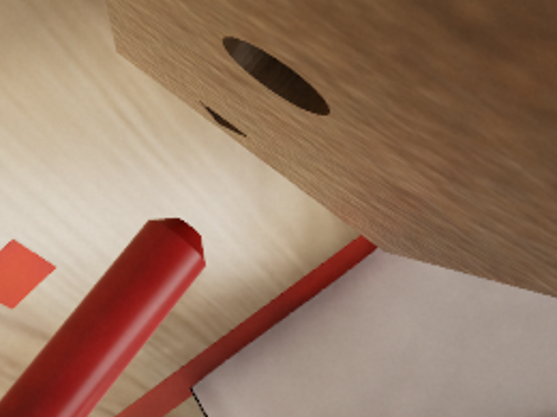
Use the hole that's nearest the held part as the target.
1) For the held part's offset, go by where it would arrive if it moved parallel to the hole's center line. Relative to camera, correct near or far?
Near
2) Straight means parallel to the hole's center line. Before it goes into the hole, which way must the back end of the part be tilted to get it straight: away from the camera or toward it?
The back end must be tilted 14° away from the camera.
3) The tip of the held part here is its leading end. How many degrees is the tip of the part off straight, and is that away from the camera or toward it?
14°, away from the camera
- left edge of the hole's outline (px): (222, 39)
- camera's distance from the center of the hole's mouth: 7.7 cm
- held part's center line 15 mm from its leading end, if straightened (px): (105, 334)
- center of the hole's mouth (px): (274, 76)
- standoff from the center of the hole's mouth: 18 mm
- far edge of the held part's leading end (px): (183, 233)
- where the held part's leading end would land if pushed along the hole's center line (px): (288, 101)
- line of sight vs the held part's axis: 77°
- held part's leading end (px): (188, 228)
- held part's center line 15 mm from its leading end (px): (102, 335)
